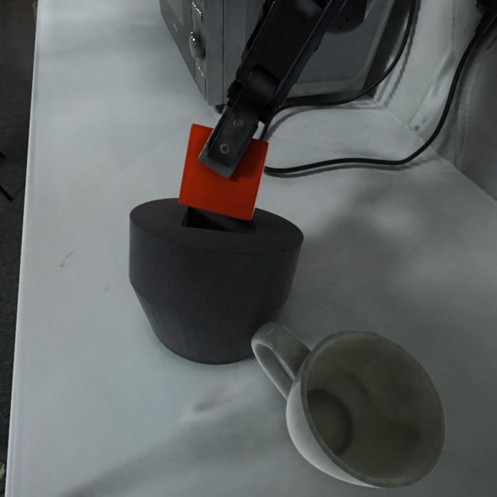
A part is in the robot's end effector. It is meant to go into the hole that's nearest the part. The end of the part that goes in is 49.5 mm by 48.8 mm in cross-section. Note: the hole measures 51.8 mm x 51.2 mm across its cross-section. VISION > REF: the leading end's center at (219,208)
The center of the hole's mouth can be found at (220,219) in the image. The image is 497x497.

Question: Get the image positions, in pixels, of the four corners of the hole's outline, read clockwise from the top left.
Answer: (188,205), (251,214), (258,235), (180,225)

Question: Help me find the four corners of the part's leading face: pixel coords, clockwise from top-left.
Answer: (177,203), (195,198), (253,212), (250,221)

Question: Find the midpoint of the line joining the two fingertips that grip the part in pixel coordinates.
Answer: (210,172)

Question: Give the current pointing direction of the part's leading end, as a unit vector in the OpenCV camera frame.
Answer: [-0.23, 0.94, 0.24]

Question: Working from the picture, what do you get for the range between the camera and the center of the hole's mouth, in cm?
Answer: 21.9 cm

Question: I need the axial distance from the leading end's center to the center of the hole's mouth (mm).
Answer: 7

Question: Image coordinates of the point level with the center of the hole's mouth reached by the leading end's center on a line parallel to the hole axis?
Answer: (218,218)

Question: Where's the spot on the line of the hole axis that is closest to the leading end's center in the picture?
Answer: (221,209)

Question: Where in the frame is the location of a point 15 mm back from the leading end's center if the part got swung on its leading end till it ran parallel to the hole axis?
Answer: (222,188)

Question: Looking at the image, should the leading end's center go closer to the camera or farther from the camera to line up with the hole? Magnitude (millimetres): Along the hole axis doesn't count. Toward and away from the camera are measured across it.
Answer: Unclear from this view: probably between 9 mm closer and 2 mm farther. A closer look or another angle would help.

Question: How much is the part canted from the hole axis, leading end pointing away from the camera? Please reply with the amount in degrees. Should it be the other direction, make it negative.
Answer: -7

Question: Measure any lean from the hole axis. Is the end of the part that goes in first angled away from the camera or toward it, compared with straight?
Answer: toward

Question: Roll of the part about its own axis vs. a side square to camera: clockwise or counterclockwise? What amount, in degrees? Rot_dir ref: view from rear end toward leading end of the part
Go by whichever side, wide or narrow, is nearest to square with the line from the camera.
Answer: 7° clockwise

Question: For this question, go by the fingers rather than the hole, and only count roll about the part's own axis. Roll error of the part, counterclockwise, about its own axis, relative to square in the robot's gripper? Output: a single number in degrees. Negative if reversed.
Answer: -11

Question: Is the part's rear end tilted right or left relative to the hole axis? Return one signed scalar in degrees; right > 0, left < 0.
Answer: 5

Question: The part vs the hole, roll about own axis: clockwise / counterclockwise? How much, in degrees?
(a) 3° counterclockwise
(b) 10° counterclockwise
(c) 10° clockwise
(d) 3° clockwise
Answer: c
